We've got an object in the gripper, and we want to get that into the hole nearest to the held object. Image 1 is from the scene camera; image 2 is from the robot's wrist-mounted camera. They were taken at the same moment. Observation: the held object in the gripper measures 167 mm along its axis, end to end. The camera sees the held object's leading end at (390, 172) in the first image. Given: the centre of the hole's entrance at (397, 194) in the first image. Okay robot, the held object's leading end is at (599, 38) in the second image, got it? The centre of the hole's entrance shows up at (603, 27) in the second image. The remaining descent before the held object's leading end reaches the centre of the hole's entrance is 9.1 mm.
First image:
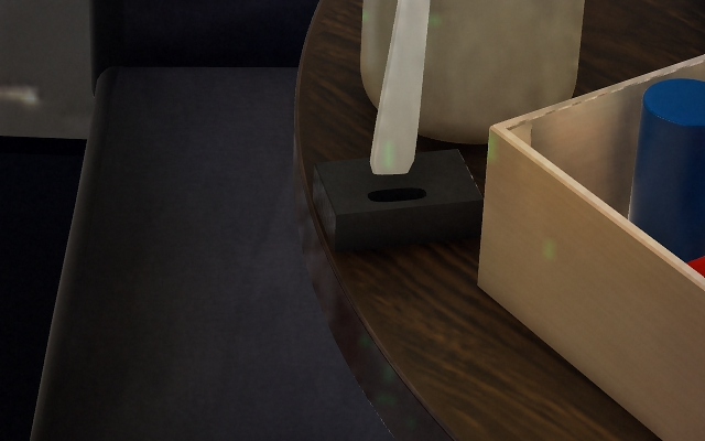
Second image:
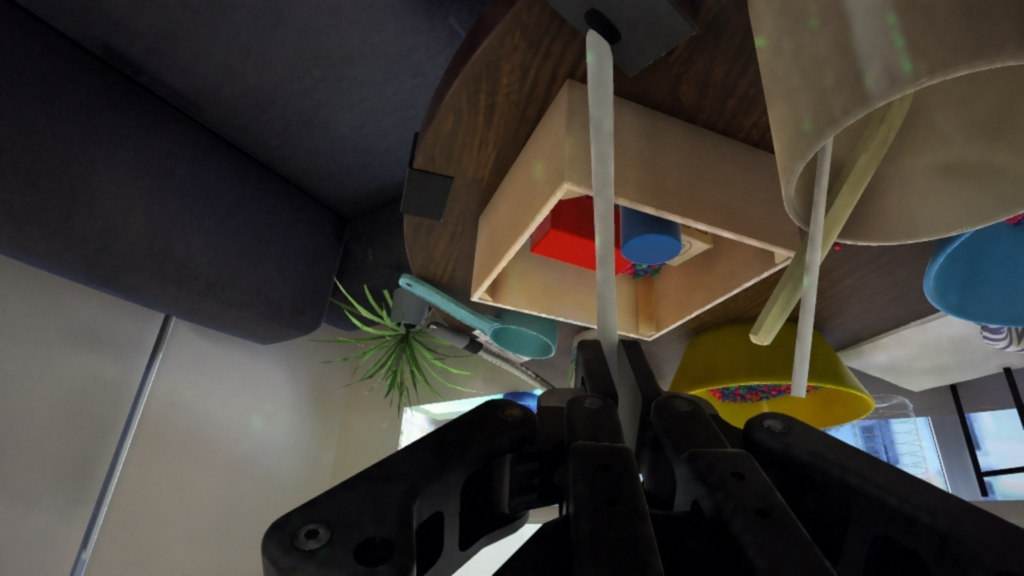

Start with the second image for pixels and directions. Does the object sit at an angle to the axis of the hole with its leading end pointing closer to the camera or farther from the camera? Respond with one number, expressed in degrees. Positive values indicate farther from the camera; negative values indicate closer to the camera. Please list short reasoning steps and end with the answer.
Leading end at (599, 38)
50 mm back along its center line: (602, 145)
If it were straight, that would be at (599, 138)
The difference has a component of 6.8 px farther from the camera
At about 1.96 px/mm, that's 6.8 / 1.96 = 3.5 mm
Its back end leans asin(3.5 / 50) = 4° that way, so its leading end points closer to the camera
=> -4

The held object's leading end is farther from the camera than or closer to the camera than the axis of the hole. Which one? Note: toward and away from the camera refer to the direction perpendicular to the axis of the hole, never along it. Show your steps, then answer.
The second image: leading end at (599, 38), hole at (603, 27)
The first image: leading end at (390, 172), hole at (397, 194)
Let g be the gap along the axis, d the offset away from the second image's camera, and s the offset to the right in the second image
s ≈ -1.5 mm
In the second image it looks 3.9 mm out along the axis: 0.62 g + 0.78 d = 3.9
In the first image it looks 7.3 mm out along the axis: 0.84 g - 0.22 d + 0.5 s = 7.3
Solving: g = 9.0 mm, d = -2.2 mm
=> closer

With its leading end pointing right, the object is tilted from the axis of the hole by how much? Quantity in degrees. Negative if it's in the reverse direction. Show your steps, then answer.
Leading end at (599, 38)
50 mm back along its center line: (602, 145)
If it were straight, that would be at (599, 138)
The difference has a component of 2.5 px right
At about 2.91 px/mm, that's 2.5 / 2.91 = 0.9 mm
Its back end leans asin(0.9 / 50) = 1° that way, so its leading end points left
=> -1

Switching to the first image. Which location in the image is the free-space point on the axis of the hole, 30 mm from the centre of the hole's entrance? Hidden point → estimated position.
(401, 117)

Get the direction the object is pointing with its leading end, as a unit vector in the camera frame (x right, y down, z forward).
[-0.10, 0.82, 0.57]

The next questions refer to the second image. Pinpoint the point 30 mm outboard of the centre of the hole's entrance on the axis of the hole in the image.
(603, 82)

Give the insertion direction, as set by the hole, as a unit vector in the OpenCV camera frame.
[0.07, -0.89, 0.45]

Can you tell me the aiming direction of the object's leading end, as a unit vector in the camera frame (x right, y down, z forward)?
[0.04, -0.92, 0.39]

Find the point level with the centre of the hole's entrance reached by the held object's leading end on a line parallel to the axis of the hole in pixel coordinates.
(599, 22)

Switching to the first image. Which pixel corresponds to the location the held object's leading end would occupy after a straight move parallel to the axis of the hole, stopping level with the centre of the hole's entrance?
(389, 195)
